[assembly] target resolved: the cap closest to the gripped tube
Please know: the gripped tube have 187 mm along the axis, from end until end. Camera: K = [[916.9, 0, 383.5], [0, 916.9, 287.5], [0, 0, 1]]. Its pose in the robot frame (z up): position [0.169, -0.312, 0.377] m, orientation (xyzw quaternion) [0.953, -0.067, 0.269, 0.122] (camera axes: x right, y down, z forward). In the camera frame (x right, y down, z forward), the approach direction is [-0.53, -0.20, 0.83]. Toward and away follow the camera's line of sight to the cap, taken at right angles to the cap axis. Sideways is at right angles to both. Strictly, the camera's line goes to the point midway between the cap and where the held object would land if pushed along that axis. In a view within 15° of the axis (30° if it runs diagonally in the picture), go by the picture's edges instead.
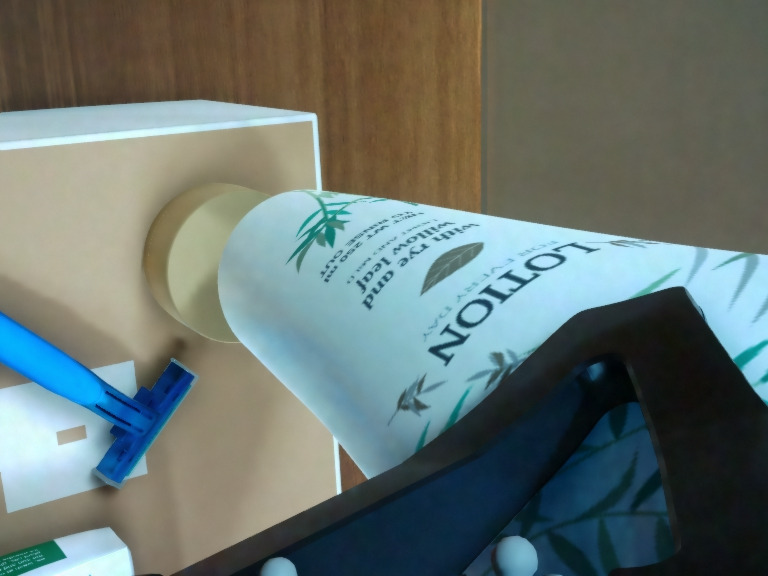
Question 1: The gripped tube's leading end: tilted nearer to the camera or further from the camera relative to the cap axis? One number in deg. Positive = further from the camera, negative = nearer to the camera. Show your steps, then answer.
If it were straight, the gripped tube would be seen about 30° from end-on
It's seen about 20° from end-on
Its rear end leans 30 - 20 = 10° nearer to the camera, so its leading end points further from the camera
Answer: 10

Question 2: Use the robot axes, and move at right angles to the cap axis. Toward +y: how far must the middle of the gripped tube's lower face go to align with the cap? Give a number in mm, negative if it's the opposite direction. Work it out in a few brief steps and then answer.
Move toward the bottom of the picture ≈ 4.2 mm, along [-0.53, -0.85, 0.00]
Move further from the camera ≈ -1.9 mm, along [0.85, -0.53, 0.00]
y: 4.2 × -0.85 + -1.9 × -0.53 = -2.6 mm
Answer: -2.6

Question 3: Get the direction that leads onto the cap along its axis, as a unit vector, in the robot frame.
[0.00, 0.00, -1.00]

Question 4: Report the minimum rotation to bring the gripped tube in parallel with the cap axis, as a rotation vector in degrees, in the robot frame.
[5, 8, 0]

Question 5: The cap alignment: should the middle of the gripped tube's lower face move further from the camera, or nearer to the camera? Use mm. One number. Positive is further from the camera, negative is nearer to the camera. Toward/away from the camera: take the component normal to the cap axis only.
-1.9

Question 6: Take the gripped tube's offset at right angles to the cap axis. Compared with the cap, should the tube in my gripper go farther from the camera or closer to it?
It should go closer to the camera.

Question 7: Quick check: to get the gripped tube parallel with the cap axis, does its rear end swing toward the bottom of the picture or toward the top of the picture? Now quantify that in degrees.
0°

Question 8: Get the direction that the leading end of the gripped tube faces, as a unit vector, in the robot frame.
[0.13, -0.09, -0.99]

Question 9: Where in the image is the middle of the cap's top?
[242, 268]

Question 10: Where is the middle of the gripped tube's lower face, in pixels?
[303, 278]

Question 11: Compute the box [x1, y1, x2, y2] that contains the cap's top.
[166, 189, 311, 344]

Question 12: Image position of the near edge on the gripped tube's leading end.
[224, 244]

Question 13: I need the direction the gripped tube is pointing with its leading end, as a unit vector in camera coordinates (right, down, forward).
[-0.40, -0.13, 0.91]

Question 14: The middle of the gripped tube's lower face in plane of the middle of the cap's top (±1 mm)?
no

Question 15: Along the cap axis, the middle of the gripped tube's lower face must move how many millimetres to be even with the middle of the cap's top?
33.3 mm

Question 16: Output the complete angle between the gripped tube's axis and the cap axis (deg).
9
